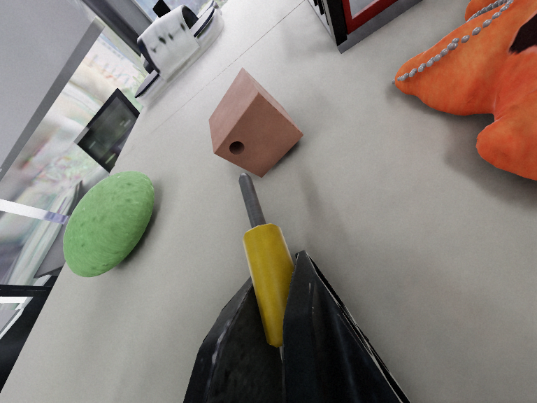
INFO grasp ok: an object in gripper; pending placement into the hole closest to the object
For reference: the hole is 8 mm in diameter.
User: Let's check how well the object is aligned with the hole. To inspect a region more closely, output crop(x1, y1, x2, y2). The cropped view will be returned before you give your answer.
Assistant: crop(170, 120, 300, 250)
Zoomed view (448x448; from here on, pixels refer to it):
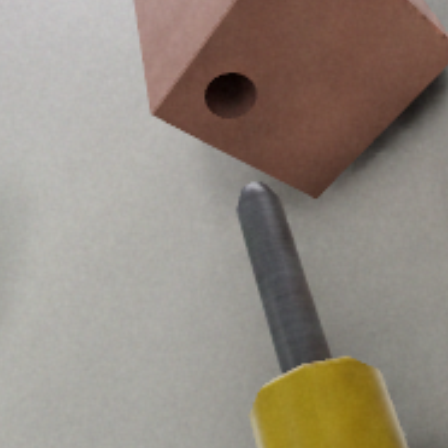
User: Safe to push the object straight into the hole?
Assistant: Not yet. Tilt the object's rear end 9° to the near side, pivoting on its leading end. Then push it straight in.
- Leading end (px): [254, 190]
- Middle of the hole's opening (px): [231, 96]
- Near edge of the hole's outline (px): [224, 73]
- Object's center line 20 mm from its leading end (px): [293, 321]
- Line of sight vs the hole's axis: 34°
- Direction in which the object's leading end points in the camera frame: [-0.30, -0.83, 0.47]
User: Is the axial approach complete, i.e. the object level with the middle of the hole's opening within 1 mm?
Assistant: No
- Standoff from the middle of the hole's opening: 21 mm
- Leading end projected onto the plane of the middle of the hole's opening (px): [227, 97]
